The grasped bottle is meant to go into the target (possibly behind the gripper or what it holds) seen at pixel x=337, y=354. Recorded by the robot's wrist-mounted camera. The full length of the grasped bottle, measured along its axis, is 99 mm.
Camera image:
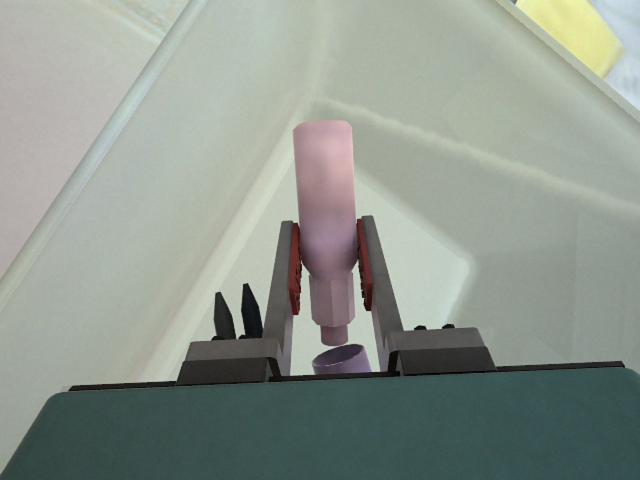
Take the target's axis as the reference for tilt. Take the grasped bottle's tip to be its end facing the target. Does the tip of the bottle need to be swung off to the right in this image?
Yes.
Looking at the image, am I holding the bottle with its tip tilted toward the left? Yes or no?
Yes
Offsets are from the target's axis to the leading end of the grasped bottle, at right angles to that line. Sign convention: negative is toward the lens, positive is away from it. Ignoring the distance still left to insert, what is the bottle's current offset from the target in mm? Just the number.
5
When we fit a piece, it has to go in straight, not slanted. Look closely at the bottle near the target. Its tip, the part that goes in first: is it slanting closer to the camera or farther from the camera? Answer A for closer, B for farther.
B
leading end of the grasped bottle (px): (334, 339)
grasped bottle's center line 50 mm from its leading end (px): (328, 236)
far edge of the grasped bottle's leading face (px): (333, 334)
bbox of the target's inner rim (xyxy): [314, 344, 361, 365]
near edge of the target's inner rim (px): (340, 362)
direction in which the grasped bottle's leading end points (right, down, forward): [0.06, 0.98, 0.17]
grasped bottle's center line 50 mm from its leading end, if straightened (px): (304, 239)
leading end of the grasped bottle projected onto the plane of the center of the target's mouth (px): (338, 351)
